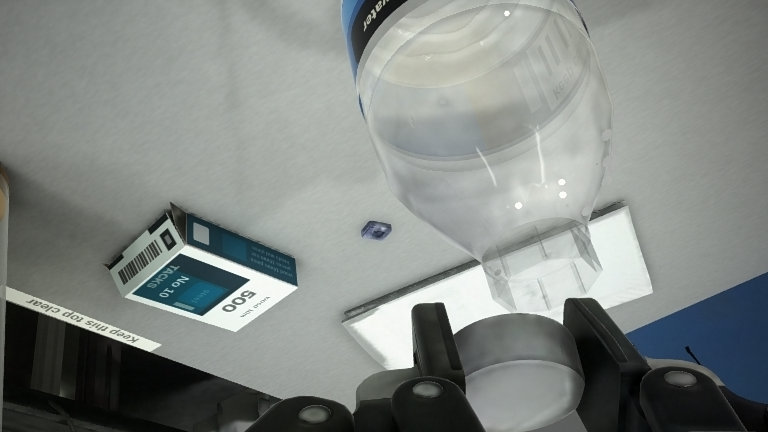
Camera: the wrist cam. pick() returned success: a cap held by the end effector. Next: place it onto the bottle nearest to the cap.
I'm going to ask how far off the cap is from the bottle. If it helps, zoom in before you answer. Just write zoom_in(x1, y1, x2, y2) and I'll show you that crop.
zoom_in(370, 72, 730, 432)
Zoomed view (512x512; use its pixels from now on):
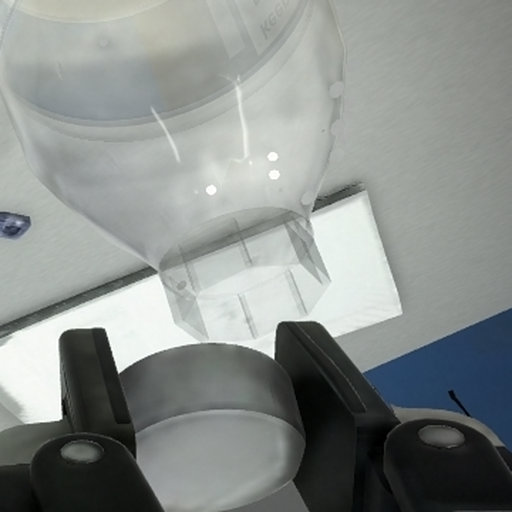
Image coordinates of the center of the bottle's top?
(252, 303)
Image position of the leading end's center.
(194, 398)
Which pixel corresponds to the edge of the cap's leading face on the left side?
(101, 418)
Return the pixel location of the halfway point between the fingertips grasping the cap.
(188, 382)
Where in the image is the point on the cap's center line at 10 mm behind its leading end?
(205, 455)
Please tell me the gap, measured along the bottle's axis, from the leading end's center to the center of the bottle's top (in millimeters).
9 mm
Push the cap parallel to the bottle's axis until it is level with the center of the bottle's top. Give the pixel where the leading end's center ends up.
(179, 346)
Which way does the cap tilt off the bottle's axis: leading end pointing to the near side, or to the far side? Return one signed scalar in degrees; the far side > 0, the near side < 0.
+9.2
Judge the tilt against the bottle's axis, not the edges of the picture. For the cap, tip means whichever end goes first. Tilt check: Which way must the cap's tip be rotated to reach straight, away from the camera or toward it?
The tip must be rotated 9.2° toward the camera.
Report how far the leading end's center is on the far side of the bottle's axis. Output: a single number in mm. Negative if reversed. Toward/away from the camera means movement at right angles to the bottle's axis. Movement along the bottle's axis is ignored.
+7
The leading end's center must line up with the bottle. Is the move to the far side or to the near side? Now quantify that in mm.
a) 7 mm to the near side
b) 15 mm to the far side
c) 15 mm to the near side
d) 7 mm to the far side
a
